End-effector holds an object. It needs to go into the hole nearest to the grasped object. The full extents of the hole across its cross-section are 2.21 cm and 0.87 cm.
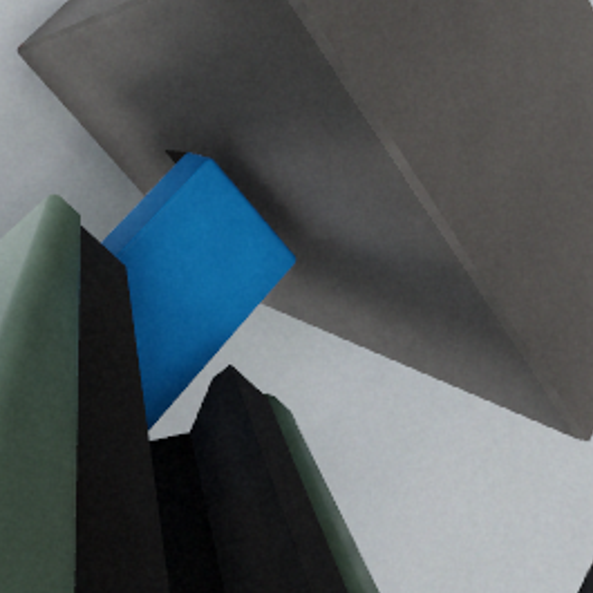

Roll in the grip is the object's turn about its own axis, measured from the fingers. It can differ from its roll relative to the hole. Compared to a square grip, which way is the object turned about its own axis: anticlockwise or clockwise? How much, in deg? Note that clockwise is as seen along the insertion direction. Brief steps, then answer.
Across its leading end, its midline runs from (199, 152) to (284, 252)
Square in the fingers, that would run from (197, 152) to (286, 253)
So it's rolled about 2° clockwise
Answer: 2° clockwise

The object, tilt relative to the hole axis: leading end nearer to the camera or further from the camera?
nearer

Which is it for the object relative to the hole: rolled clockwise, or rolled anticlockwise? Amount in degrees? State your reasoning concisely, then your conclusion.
Across its leading end, its midline runs from (199, 152) to (284, 252)
Matched to the hole, that would run from (200, 153) to (282, 252)
So it's rolled about 2° anticlockwise
Answer: 2° anticlockwise

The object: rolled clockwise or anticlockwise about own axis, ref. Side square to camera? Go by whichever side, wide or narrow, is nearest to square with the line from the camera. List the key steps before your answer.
Across its leading end, its midline runs from (199, 152) to (284, 252)
Square to the camera, that would run from (188, 155) to (302, 256)
So it's rolled about 31° clockwise
Answer: clockwise

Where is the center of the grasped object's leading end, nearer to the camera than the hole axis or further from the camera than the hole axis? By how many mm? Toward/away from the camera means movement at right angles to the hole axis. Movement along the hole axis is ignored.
14.7 mm nearer

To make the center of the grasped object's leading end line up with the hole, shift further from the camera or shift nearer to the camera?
further

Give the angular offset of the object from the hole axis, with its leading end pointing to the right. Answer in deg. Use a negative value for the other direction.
4

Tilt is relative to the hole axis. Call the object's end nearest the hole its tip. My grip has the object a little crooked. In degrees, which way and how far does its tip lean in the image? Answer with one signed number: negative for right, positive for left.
-4°

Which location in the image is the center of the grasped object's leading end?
(243, 204)

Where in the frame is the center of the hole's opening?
(216, 197)

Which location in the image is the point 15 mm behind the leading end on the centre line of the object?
(170, 284)

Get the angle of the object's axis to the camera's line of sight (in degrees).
76

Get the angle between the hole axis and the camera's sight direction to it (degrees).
70

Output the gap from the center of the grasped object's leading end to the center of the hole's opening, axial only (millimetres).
3.5

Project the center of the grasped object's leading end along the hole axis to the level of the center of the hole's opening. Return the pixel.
(258, 186)

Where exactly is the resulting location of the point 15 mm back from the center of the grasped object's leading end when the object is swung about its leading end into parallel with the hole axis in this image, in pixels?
(177, 288)

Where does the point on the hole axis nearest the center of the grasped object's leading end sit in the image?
(203, 213)
